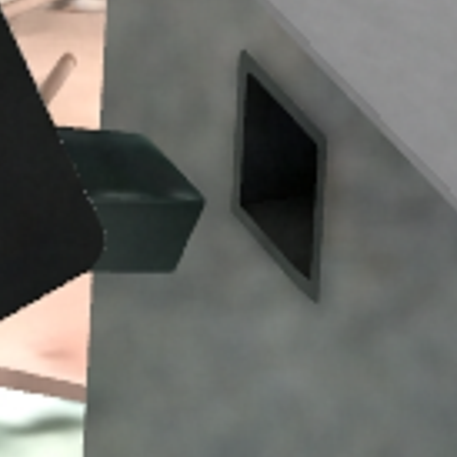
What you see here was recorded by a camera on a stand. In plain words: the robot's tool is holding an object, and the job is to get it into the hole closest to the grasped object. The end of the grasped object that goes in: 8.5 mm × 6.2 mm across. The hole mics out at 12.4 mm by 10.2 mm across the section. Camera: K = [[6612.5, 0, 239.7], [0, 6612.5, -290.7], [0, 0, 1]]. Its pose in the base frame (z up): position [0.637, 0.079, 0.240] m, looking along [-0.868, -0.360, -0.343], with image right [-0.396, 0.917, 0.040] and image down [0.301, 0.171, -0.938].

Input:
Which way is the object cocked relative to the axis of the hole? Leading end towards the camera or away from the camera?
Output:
away

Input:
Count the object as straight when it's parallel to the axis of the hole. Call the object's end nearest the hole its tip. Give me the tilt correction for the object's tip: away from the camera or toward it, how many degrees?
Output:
Toward the camera, 7.7°
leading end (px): x=181, y=215

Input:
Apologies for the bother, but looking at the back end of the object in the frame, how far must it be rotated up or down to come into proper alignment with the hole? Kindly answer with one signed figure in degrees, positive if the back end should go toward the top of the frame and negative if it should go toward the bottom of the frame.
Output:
-11.7°

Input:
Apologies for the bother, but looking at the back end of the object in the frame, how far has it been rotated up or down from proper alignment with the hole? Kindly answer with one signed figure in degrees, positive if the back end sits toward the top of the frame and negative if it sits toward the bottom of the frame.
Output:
+11.7°
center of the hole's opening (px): x=278, y=176

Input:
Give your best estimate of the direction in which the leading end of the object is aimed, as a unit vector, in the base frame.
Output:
[-0.72, 0.65, -0.24]

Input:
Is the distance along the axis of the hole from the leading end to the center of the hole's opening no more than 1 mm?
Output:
no
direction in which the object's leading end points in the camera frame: [0.87, 0.12, 0.47]
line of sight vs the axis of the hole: 68.1 degrees

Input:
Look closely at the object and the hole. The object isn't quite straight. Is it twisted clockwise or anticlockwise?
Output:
clockwise

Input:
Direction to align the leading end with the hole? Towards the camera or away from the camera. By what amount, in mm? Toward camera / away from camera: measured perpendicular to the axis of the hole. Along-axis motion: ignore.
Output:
away, 3.2 mm
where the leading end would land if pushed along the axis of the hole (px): x=299, y=199
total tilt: 14.0 degrees
